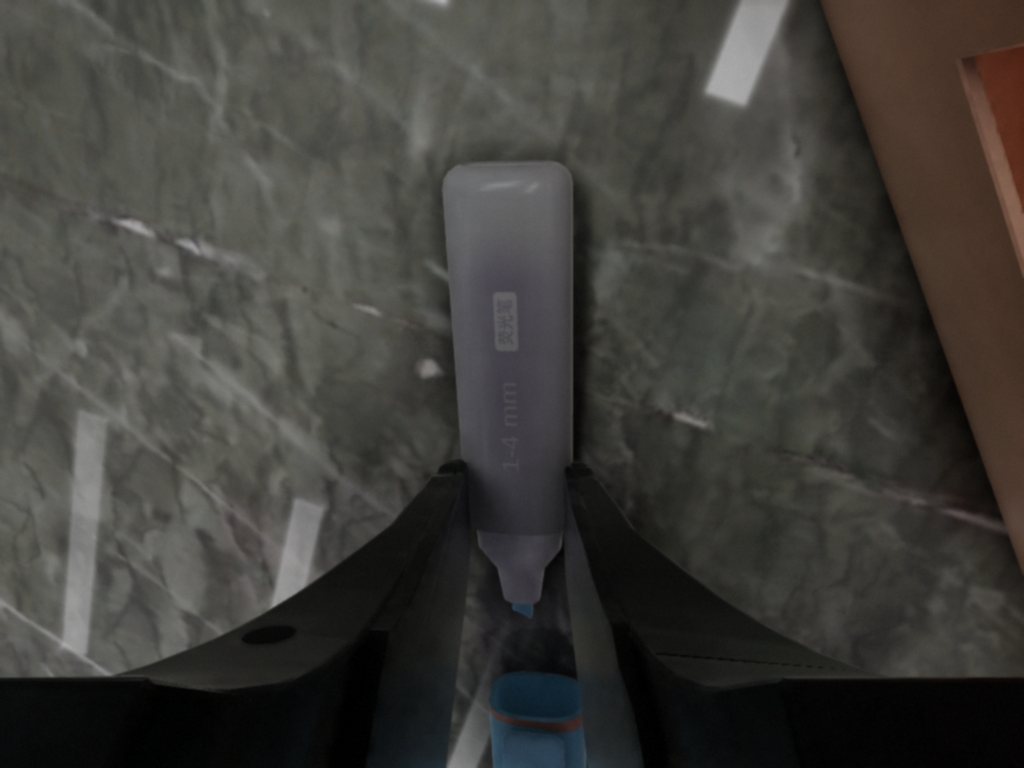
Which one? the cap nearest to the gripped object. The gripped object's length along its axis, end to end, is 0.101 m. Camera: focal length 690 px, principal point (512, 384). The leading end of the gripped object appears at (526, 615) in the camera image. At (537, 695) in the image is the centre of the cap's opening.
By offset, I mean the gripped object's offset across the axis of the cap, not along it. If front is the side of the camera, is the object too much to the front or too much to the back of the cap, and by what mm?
Too much to the back, 3.1 mm.
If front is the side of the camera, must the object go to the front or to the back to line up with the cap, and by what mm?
To the front, 3.1 mm.
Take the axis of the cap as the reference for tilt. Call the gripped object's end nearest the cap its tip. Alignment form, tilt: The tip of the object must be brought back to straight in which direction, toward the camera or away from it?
The tip must be brought back 3° toward the camera.
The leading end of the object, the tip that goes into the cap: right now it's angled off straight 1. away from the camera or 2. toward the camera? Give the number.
1
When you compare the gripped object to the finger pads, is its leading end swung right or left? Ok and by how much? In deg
0°
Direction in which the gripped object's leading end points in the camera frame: [0.03, 0.92, 0.39]
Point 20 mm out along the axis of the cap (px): (535, 627)
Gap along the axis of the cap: 20.8 mm
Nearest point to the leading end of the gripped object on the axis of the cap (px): (535, 624)
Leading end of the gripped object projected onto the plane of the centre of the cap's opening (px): (529, 686)
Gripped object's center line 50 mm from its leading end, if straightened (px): (519, 418)
